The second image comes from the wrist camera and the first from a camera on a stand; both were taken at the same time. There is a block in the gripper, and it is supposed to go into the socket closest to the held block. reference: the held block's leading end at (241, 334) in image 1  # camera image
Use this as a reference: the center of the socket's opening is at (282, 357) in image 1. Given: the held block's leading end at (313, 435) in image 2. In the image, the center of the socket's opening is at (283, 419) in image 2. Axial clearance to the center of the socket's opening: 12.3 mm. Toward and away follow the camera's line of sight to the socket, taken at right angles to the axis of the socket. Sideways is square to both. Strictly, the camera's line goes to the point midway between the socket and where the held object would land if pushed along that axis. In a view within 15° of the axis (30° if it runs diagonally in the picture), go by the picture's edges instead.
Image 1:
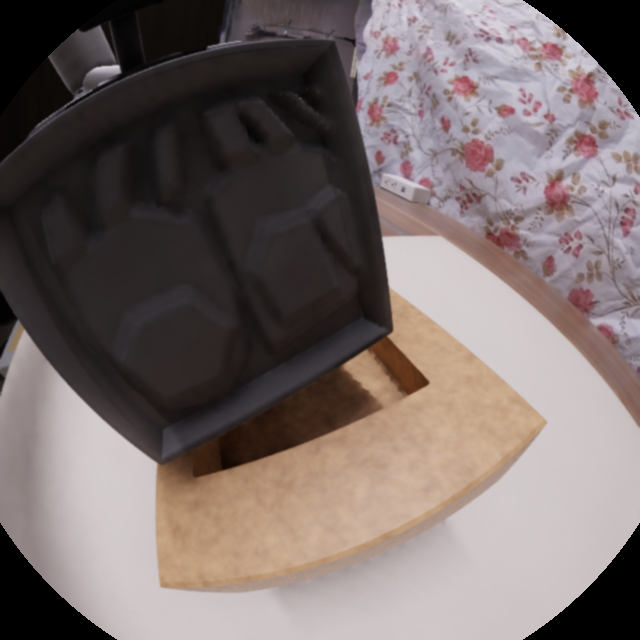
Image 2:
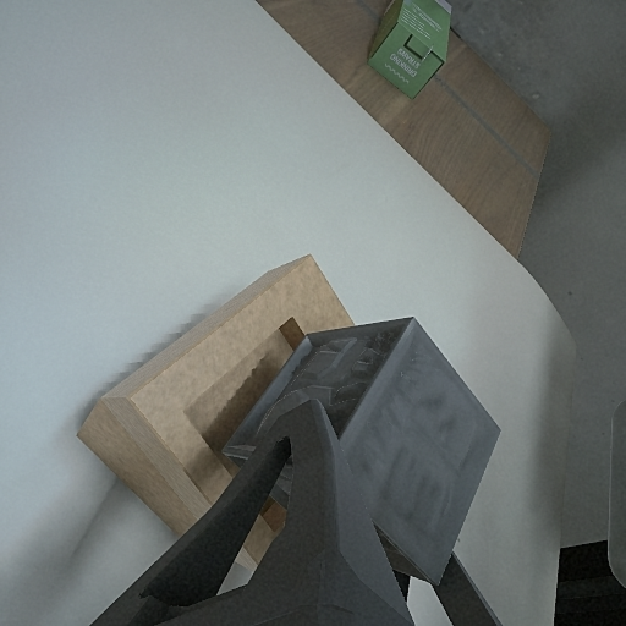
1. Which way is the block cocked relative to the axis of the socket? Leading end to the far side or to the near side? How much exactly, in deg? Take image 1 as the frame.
1° to the far side
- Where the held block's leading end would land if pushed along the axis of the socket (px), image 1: (258, 368)
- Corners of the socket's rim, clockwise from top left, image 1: (198, 338), (337, 285), (431, 383), (193, 478)
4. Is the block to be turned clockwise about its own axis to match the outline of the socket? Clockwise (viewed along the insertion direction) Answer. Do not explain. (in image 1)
Yes
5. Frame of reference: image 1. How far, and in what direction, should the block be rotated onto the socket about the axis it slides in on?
11 degrees clockwise
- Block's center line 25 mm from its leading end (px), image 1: (197, 247)
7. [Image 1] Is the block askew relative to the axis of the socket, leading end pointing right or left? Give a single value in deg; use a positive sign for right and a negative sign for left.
2
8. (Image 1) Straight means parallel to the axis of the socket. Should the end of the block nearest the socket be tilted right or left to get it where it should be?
left
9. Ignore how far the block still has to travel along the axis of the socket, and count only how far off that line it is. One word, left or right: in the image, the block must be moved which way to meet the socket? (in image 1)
right
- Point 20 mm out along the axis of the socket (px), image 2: (313, 421)
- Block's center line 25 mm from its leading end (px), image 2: (358, 440)
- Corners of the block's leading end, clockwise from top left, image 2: (306, 332), (386, 422), (320, 542), (219, 451)
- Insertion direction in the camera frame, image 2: [-0.57, 0.14, 0.81]
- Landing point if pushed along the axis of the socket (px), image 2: (295, 433)
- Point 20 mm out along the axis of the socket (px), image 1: (258, 298)
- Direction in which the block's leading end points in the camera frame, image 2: [-0.60, 0.13, 0.79]
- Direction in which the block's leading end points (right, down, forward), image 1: [0.24, 0.78, 0.58]
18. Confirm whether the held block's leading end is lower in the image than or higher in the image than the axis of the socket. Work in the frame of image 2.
Lower
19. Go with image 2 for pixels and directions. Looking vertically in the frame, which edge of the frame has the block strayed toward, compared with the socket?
The bottom edge
